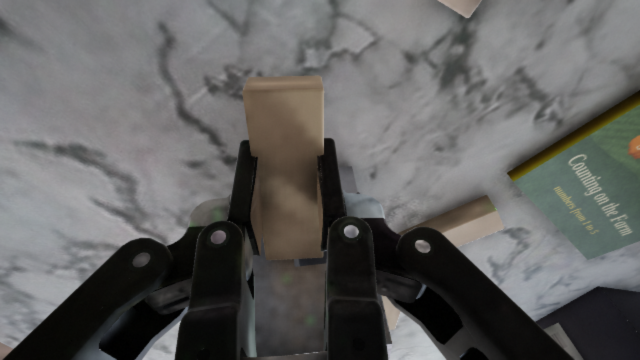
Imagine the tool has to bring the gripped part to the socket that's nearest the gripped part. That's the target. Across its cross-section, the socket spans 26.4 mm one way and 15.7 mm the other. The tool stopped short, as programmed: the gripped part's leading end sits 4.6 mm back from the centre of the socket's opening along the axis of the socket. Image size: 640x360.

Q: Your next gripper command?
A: Swing the gripped part's back end 6.0° left and 8.4° towards the camera, pivoting on its leading end. Shift the gripped part 12.1 mm right. Then guide it straight in.
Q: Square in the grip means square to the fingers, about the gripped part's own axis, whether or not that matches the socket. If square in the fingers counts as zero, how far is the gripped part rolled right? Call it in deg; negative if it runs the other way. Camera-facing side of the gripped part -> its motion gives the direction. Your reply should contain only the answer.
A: -0.1
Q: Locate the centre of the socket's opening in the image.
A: (322, 249)
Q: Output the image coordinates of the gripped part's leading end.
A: (294, 247)
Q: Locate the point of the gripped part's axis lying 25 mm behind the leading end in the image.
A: (292, 204)
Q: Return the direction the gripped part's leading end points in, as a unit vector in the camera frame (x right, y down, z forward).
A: [0.00, 0.83, 0.56]
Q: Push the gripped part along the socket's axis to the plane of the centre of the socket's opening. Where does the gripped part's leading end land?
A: (296, 253)
